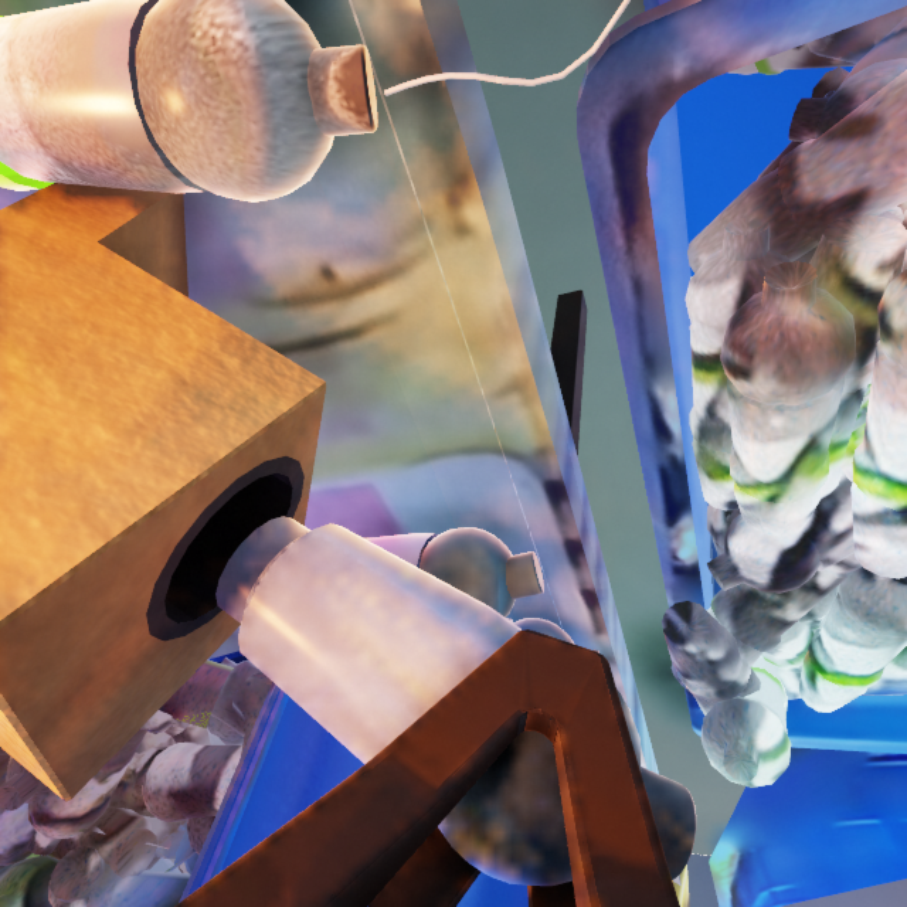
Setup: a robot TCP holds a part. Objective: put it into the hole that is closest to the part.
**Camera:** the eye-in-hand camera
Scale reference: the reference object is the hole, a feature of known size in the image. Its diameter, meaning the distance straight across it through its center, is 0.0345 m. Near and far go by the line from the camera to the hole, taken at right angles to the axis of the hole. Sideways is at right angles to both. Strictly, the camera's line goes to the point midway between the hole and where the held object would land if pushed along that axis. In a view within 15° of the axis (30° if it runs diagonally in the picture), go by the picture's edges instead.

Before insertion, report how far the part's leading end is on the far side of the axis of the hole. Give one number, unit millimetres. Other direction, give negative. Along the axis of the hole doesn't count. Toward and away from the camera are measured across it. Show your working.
Leading end at (259, 564), hole at (235, 547)
Gap along the axis ≈ 5.1 mm
Pushed straight in, it lands at (239, 550)
Its miss has a component of 5.6 px away from the camera
Scale that way ≈ 1.86 px/mm
Offset = 5.6 / 1.86 = 3.0 mm
So: 3.0
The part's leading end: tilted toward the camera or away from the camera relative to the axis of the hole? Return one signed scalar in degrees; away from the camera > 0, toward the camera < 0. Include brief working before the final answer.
If it were straight, the part would be seen about 71° from end-on
It's seen about 63° from end-on
Its tail end leans 71 - 63 = 8° toward the camera, so its leading end points away from the camera
So: 8
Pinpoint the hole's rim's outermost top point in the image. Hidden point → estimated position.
(289, 478)
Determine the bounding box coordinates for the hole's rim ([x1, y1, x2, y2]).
[165, 473, 291, 623]
